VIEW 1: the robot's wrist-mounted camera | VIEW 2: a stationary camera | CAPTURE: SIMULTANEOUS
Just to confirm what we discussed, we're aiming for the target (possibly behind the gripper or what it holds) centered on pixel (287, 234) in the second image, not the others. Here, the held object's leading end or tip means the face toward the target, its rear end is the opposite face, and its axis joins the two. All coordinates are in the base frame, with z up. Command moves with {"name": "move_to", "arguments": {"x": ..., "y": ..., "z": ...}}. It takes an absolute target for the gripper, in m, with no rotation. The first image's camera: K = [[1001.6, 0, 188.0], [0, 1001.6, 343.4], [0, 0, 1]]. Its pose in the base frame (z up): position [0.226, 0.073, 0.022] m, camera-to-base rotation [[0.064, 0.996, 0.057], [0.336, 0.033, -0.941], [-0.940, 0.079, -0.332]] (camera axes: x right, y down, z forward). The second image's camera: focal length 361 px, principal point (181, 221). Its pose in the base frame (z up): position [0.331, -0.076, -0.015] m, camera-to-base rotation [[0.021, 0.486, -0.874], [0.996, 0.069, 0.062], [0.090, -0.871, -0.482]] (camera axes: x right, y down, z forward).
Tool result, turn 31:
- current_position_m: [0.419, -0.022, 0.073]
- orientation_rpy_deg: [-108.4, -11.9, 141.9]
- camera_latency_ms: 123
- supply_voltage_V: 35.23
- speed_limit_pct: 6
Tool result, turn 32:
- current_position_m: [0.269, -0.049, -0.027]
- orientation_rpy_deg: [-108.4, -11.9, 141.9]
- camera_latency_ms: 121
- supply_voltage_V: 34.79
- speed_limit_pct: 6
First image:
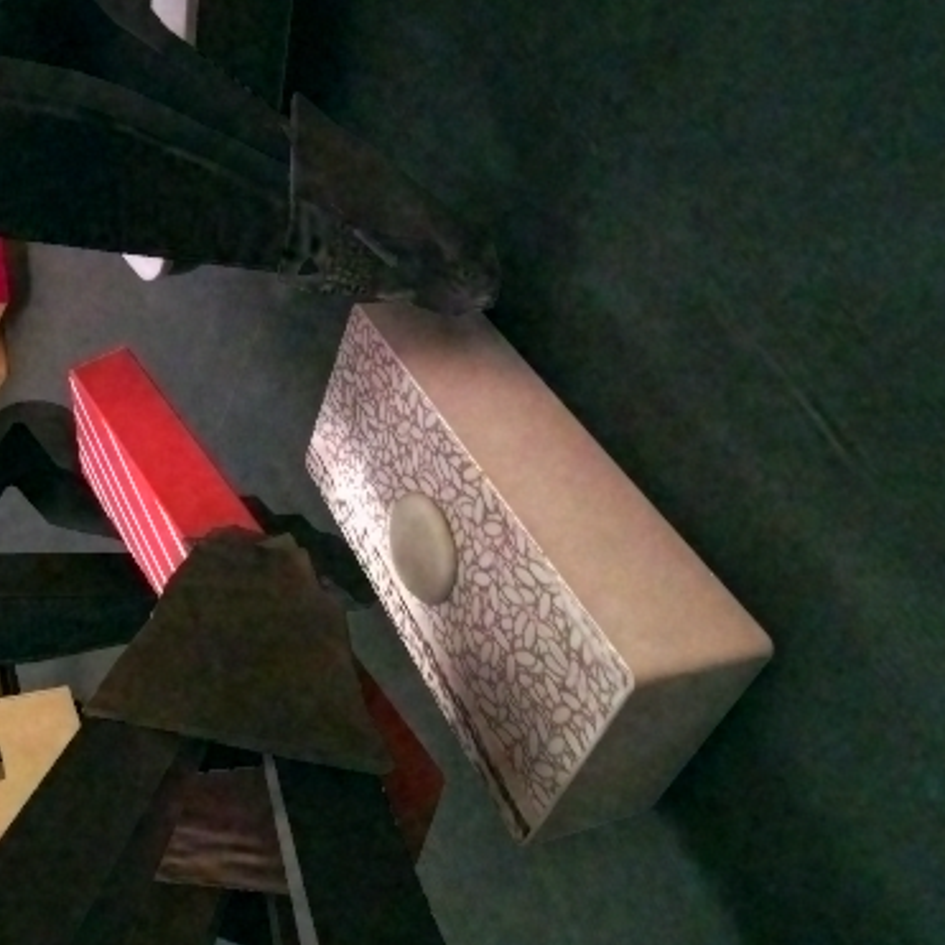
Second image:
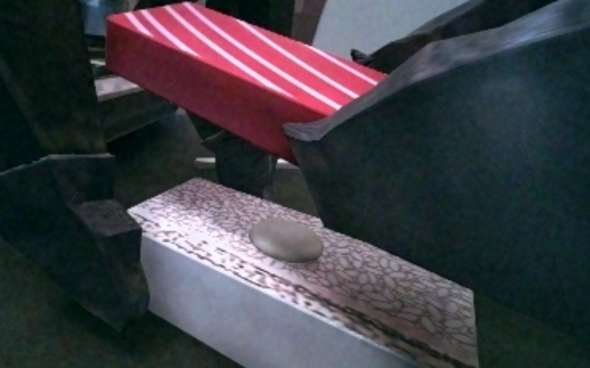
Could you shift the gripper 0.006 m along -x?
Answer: {"name": "move_to", "arguments": {"x": 0.263, "y": -0.049, "z": -0.027}}

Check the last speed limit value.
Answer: 6%

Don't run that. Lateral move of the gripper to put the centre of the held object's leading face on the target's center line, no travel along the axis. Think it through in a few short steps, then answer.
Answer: Now at [0.269, -0.049, -0.027]
Move by [-0.001, 0.003, 0.000]
x: 0.269 - 0.001 = 0.268
y: -0.049 + 0.003 = -0.046
z: -0.027 + 0.000 = -0.027
=> {"name": "move_to", "arguments": {"x": 0.268, "y": -0.046, "z": -0.027}}

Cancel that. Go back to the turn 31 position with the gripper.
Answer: {"name": "move_to", "arguments": {"x": 0.419, "y": -0.022, "z": 0.073}}
